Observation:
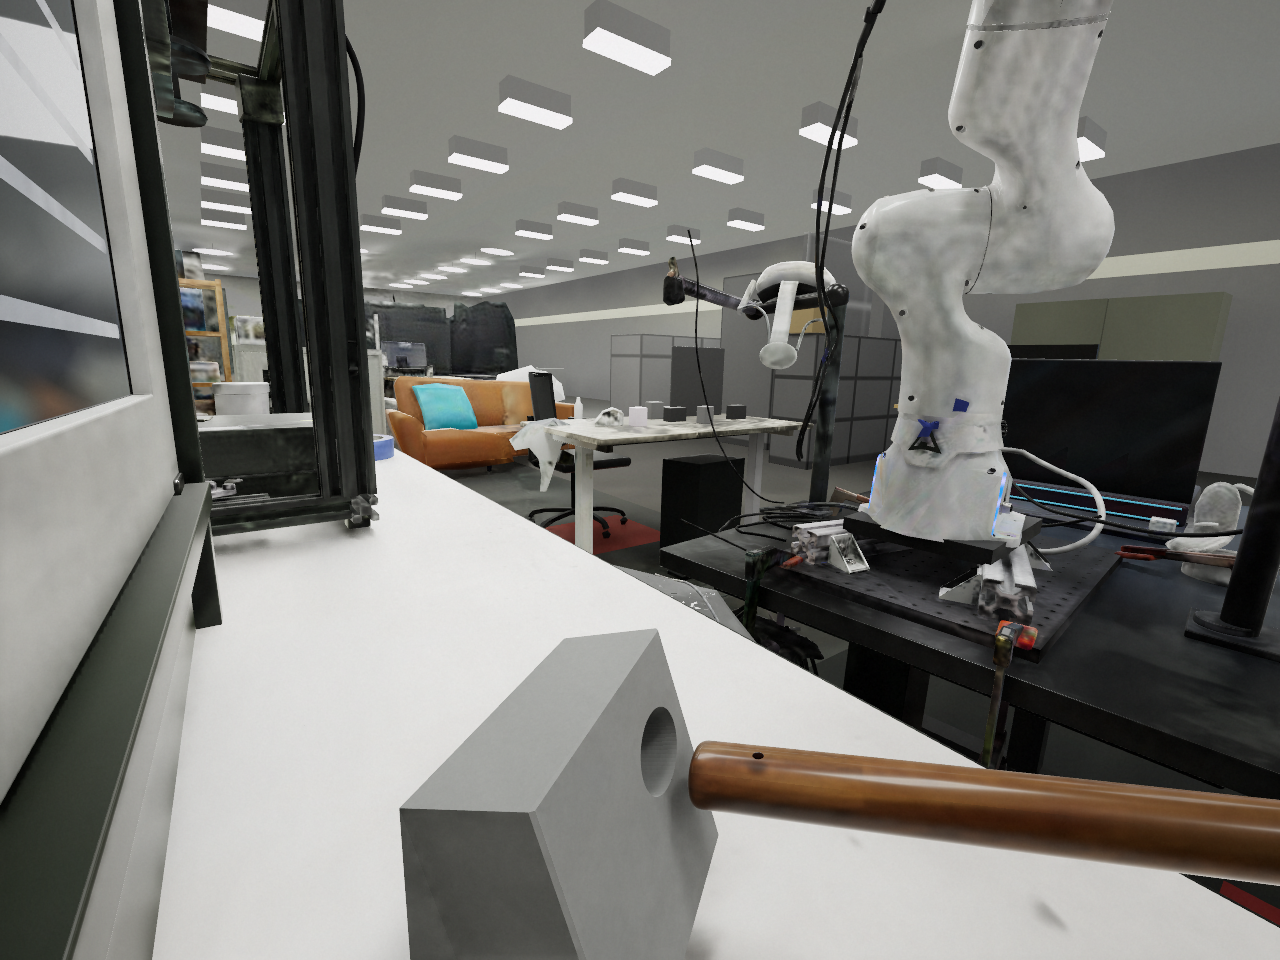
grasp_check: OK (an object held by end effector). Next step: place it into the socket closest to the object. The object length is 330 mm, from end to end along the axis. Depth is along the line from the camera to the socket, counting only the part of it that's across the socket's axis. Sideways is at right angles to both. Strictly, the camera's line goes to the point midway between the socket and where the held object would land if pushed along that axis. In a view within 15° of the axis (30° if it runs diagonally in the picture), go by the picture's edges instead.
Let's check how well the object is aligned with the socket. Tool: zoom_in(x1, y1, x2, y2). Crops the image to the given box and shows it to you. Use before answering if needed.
zoom_in(540, 550, 950, 960)
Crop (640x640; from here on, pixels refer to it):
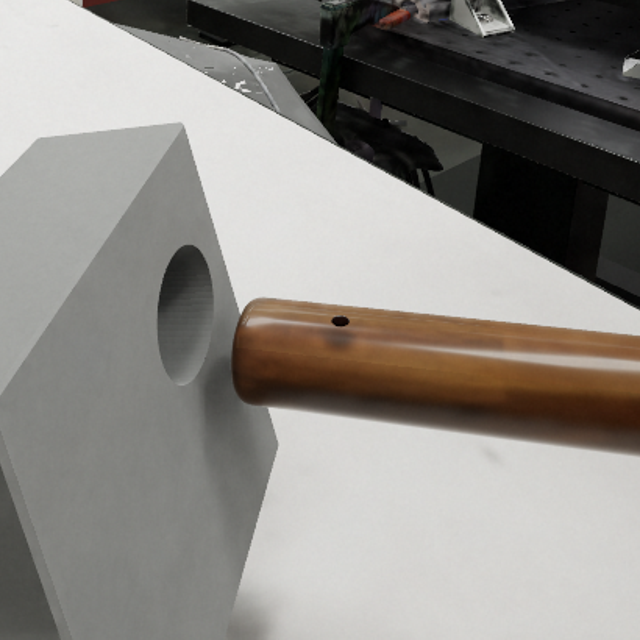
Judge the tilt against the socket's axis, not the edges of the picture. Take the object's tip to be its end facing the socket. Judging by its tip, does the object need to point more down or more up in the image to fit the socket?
down
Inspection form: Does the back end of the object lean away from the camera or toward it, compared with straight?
The back end leans 4° away from the camera.
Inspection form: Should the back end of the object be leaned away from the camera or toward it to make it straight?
The back end should be leaned 4° toward the camera.
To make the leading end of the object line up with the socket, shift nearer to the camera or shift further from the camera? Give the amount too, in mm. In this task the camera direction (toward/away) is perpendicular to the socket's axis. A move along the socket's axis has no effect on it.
5.1 mm nearer
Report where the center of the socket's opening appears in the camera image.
[187, 311]
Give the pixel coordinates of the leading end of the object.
[240, 347]
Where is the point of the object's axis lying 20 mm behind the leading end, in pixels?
[378, 363]
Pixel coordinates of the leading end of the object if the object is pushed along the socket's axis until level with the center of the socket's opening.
[202, 347]
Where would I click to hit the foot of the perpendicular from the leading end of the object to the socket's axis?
[226, 311]
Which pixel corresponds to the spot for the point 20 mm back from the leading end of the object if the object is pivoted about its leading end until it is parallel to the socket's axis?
[375, 346]
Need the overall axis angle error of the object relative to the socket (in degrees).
7
